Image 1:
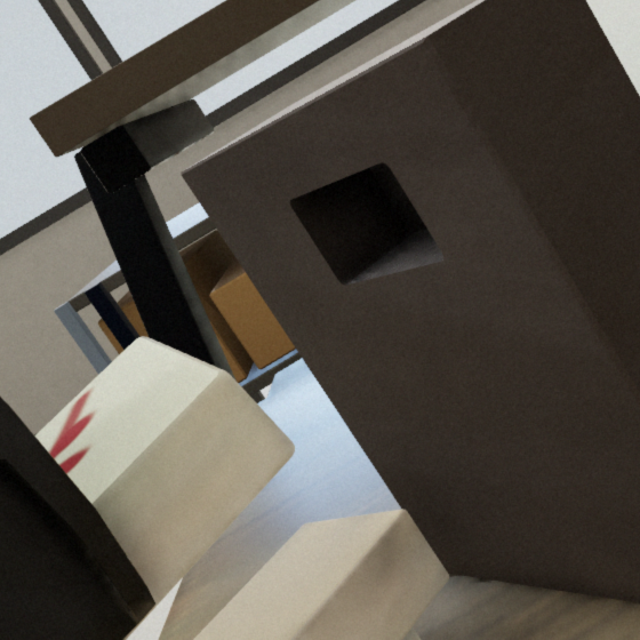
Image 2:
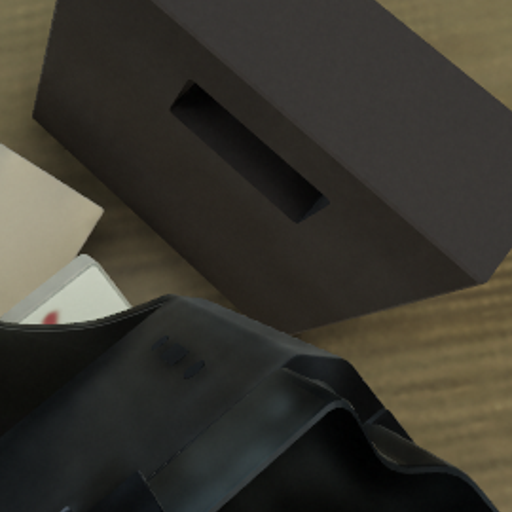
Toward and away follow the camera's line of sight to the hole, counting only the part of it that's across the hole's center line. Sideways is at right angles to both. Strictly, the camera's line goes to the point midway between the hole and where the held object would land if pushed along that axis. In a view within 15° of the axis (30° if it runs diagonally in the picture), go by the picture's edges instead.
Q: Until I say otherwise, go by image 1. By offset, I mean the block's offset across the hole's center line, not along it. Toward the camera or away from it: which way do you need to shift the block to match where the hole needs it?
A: Away

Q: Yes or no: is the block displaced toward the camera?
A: Yes

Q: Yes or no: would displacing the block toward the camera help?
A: No

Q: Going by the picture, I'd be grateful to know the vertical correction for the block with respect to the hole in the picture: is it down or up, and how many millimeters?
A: Up, 5 mm

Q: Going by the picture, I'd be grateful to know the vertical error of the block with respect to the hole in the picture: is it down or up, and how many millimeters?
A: Down, 5 mm

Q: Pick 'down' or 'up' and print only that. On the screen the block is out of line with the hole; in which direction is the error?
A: down

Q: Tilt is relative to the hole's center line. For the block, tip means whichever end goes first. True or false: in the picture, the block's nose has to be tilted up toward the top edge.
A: False

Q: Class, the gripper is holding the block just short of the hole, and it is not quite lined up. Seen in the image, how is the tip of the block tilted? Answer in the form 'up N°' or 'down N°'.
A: up 9°

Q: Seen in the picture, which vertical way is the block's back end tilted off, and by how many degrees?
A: Down, 9°

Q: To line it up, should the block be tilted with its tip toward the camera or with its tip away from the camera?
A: Tilt it 8° with its tip away from the camera.

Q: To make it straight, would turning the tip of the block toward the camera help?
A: No
